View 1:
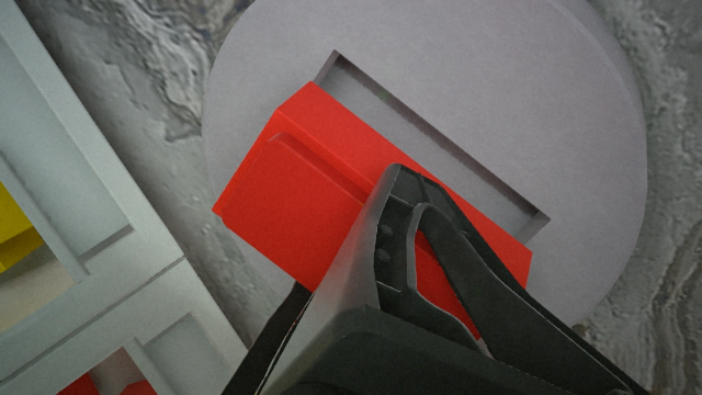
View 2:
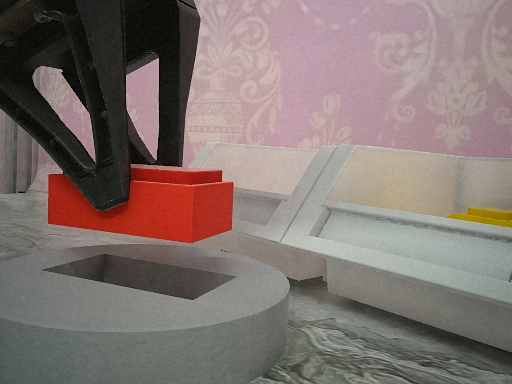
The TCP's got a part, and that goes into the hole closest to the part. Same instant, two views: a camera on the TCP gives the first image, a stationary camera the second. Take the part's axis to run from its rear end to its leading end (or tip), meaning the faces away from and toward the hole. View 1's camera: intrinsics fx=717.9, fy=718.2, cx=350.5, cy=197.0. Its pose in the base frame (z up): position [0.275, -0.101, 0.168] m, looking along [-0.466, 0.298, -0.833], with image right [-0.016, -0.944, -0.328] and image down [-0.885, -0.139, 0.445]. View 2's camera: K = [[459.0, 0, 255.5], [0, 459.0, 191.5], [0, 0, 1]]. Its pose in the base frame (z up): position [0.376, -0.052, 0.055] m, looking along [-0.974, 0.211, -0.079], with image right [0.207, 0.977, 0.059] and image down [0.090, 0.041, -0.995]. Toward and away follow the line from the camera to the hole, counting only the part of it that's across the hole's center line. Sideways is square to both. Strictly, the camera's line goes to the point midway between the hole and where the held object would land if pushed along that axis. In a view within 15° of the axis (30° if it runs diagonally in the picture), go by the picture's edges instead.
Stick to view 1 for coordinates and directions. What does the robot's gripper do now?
It's lined up and straight, so push it straight in.

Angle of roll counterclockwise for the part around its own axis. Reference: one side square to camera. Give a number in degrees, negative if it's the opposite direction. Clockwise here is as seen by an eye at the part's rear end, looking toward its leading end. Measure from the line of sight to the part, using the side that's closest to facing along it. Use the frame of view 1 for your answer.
-8
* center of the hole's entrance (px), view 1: (402, 182)
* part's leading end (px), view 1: (383, 212)
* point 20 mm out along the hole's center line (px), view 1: (379, 218)
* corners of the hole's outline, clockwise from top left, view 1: (334, 48), (551, 219), (462, 302), (267, 150)
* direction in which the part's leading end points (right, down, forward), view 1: [0.31, -0.44, 0.84]
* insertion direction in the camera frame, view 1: [0.33, -0.44, 0.83]
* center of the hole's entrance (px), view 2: (141, 273)
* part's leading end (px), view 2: (141, 226)
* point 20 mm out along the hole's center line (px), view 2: (143, 223)
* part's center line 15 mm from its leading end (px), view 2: (142, 189)
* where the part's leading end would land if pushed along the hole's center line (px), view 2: (139, 274)
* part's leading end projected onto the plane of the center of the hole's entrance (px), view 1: (404, 178)
